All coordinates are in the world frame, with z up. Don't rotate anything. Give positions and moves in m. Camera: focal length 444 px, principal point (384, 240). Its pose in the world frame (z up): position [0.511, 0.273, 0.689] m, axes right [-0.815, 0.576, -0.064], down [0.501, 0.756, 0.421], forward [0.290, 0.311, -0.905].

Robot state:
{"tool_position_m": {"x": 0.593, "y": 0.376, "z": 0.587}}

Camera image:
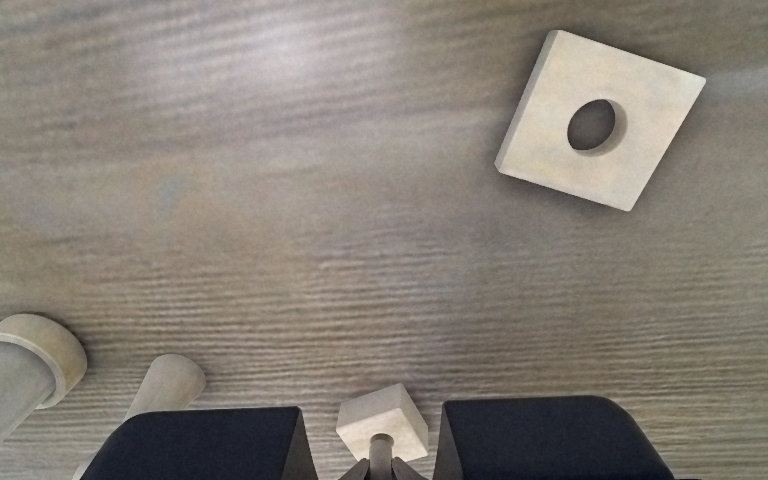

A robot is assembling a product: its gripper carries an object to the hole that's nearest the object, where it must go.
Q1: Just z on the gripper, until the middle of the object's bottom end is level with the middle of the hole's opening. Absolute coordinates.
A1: {"x": 0.593, "y": 0.376, "z": 0.575}
